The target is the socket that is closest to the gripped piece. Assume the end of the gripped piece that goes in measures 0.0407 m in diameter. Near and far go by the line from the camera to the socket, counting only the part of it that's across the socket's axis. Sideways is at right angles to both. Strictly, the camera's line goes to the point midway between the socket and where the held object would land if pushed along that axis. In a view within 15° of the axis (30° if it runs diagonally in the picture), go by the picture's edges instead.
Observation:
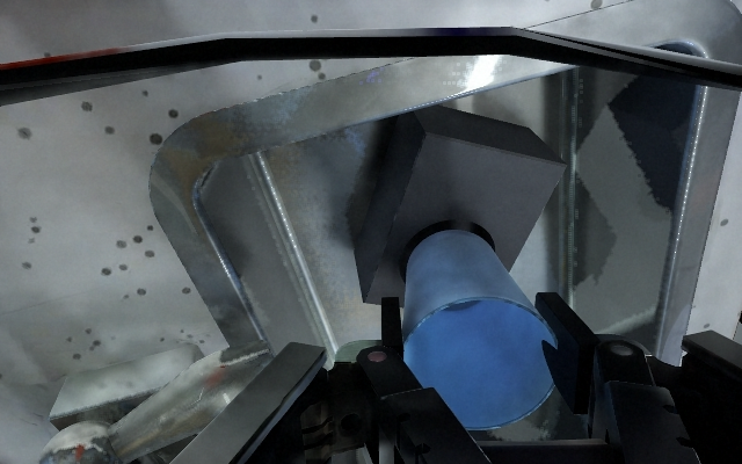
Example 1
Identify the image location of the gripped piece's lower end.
(451, 270)
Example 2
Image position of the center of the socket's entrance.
(447, 260)
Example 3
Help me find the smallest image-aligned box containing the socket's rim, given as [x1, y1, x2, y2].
[399, 219, 495, 297]
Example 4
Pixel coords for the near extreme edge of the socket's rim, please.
(431, 224)
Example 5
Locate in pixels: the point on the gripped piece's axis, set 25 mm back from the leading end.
(460, 299)
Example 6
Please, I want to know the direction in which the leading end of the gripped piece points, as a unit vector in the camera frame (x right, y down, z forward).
[0.03, -0.37, 0.93]
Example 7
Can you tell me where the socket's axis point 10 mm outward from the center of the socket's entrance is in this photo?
(453, 275)
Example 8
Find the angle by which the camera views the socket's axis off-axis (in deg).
41
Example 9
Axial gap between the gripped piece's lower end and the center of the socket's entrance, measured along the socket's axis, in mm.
7.0 mm
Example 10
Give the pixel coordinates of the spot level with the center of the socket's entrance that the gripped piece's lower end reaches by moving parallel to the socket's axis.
(447, 260)
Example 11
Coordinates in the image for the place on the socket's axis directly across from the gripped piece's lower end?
(451, 270)
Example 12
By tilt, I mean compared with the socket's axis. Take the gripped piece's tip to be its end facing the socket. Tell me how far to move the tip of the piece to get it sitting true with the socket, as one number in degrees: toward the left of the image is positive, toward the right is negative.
4°
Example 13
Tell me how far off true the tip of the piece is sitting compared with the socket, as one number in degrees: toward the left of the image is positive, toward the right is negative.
-4°
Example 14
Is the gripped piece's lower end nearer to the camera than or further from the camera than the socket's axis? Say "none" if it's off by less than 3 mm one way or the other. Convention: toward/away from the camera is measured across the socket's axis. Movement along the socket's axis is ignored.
none
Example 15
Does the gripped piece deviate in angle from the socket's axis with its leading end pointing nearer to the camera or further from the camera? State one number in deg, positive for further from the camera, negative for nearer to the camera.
15
